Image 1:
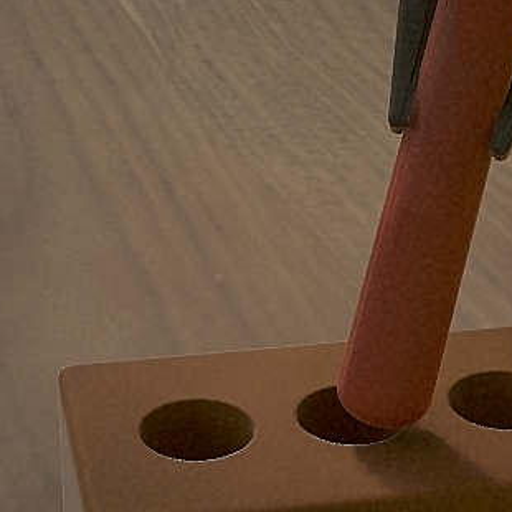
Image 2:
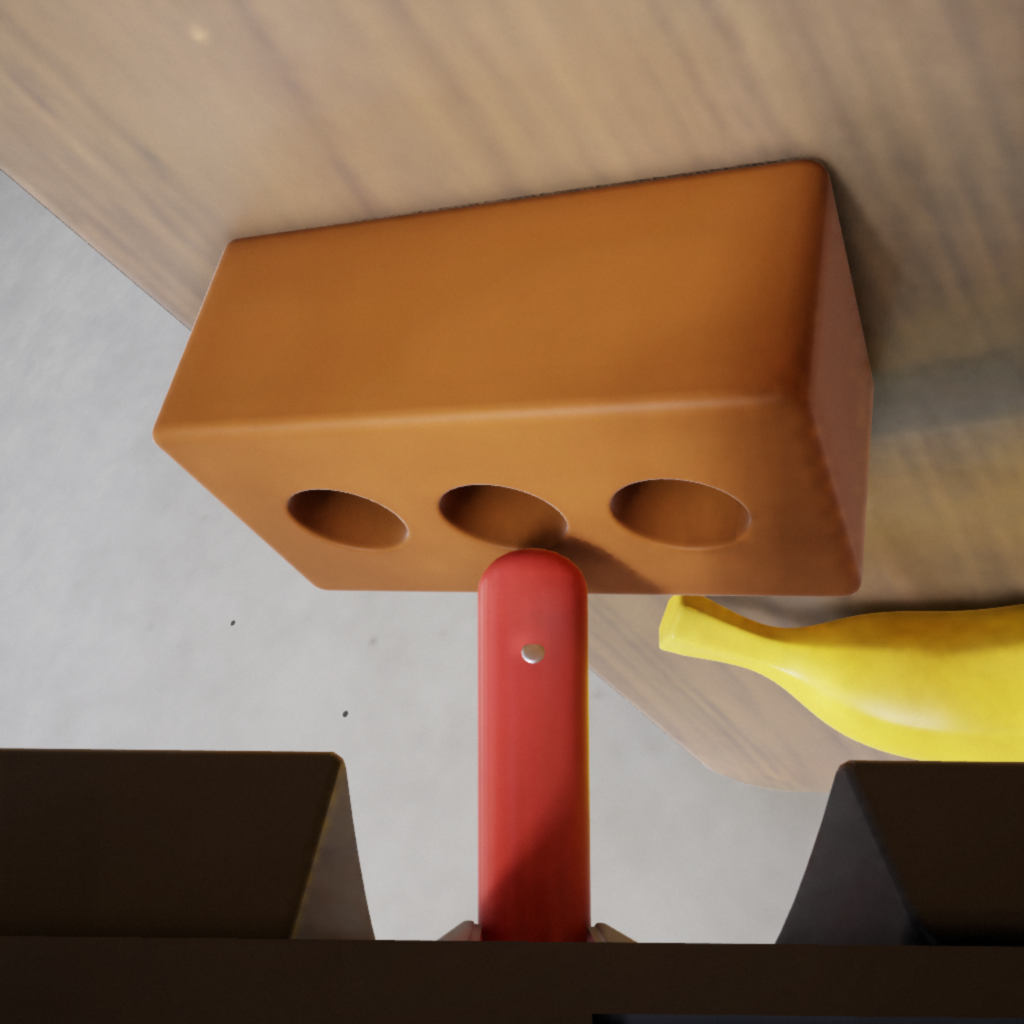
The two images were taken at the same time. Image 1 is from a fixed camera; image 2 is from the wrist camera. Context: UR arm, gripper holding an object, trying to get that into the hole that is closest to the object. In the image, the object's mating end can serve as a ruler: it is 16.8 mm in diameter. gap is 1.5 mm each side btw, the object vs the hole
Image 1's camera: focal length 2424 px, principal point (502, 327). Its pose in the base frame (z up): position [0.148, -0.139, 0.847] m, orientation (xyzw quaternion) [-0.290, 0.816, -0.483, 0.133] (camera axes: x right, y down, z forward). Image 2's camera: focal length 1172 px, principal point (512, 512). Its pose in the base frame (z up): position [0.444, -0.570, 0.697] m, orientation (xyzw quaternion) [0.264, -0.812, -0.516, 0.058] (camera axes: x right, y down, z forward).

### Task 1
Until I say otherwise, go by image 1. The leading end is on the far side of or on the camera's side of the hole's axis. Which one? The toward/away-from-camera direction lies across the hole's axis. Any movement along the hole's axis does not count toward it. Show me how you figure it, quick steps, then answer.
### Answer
Image 1: leading end at (377, 416), hole at (353, 414)
Image 2: leading end at (532, 557), hole at (503, 518)
Let g be the gap along the axis, d the offset away from image 1's camera, and s the offset to the right in image 1
s ≈ 4.4 mm
In image 1 it looks -0.1 mm out along the axis: 0.85 g + 0.53 d = -0.1
In image 2 it looks 5.0 mm out along the axis: 0.89 g - 0.44 d - 0.11 s = 5.0
Solving: g = 3.4 mm, d = -5.6 mm
Final answer: Camera's side

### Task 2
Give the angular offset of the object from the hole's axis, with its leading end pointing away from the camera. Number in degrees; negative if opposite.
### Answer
1

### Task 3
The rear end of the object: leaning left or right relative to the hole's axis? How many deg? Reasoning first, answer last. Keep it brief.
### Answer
Leading end at (377, 416)
50 mm back along its center line: (441, 169)
If it were straight, that would be at (389, 160)
The difference has a component of 52.6 px right
At about 6.04 px/mm, that's 52.6 / 6.04 = 8.7 mm
Its rear end leans asin(8.7 / 50) = 10° that way, so its leading end points left
Final answer: Right, 10°
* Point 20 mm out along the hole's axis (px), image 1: (356, 317)
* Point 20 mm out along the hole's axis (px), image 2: (477, 638)
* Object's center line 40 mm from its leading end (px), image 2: (533, 816)
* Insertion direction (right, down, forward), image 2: [0.18, -0.87, 0.46]
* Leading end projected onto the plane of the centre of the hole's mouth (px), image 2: (536, 538)
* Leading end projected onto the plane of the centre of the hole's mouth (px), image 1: (377, 432)

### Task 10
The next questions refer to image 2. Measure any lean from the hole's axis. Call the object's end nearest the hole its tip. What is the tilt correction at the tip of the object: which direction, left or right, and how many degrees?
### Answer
Right, 10°
